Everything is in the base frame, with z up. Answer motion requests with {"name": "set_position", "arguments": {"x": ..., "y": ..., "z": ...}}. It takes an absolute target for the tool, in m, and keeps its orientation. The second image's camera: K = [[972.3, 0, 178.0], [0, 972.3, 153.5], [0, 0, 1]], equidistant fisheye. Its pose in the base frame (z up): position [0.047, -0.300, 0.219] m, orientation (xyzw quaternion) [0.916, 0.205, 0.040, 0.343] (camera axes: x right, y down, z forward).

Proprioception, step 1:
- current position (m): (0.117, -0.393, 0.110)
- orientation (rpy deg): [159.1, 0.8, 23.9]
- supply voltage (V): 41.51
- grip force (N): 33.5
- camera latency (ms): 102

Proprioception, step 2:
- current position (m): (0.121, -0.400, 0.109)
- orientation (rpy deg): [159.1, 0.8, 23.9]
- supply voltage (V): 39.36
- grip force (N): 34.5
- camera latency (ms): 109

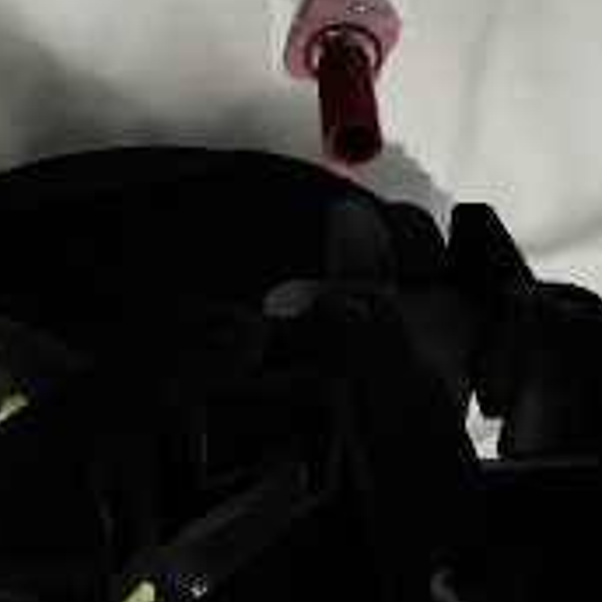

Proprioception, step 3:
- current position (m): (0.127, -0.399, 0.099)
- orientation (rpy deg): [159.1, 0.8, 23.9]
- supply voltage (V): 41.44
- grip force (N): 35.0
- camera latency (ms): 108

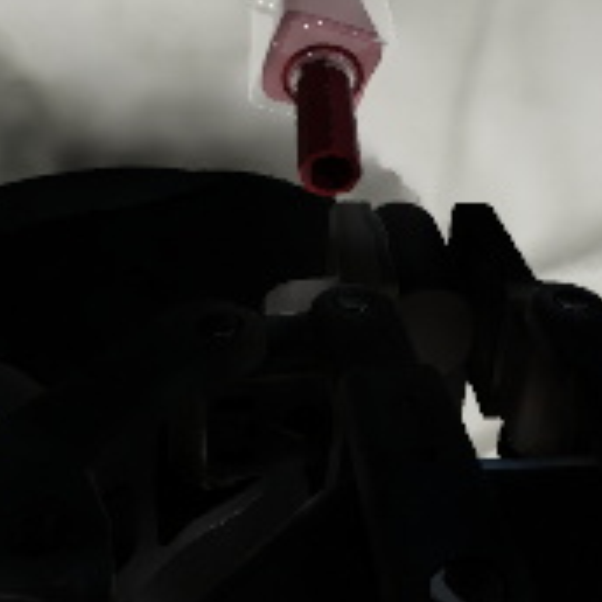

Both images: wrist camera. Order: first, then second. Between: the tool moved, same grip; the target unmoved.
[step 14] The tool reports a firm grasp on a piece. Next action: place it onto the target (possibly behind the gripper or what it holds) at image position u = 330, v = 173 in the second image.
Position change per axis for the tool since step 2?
(0.006, 0.001, -0.010)

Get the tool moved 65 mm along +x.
{"name": "set_position", "arguments": {"x": 0.192, "y": -0.399, "z": 0.099}}
